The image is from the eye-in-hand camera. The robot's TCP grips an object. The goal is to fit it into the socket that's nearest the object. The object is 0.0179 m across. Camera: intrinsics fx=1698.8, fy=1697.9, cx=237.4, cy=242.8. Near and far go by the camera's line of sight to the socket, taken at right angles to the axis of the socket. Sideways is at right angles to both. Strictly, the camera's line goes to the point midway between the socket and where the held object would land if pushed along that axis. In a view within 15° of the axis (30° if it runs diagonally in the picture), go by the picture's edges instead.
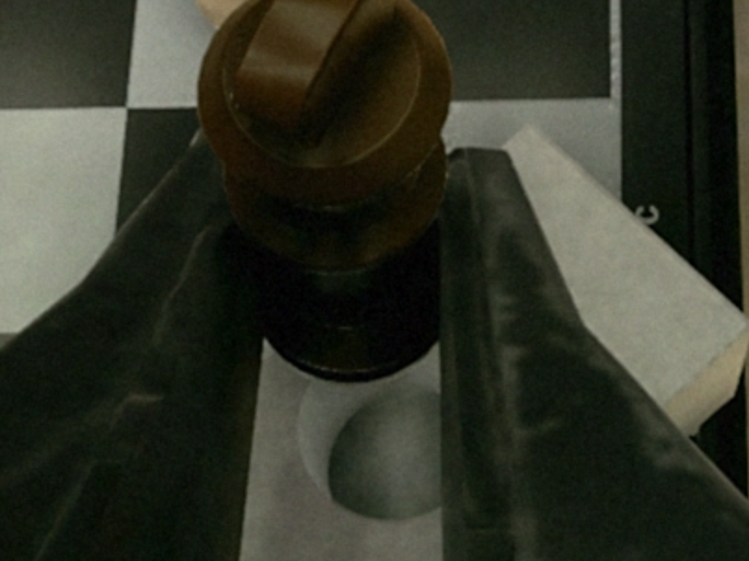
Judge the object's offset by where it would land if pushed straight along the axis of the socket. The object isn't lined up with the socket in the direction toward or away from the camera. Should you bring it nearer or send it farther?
Nearer
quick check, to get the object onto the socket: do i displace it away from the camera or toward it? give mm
toward the camera, 5.0 mm
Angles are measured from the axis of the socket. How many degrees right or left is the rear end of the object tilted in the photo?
5° right.
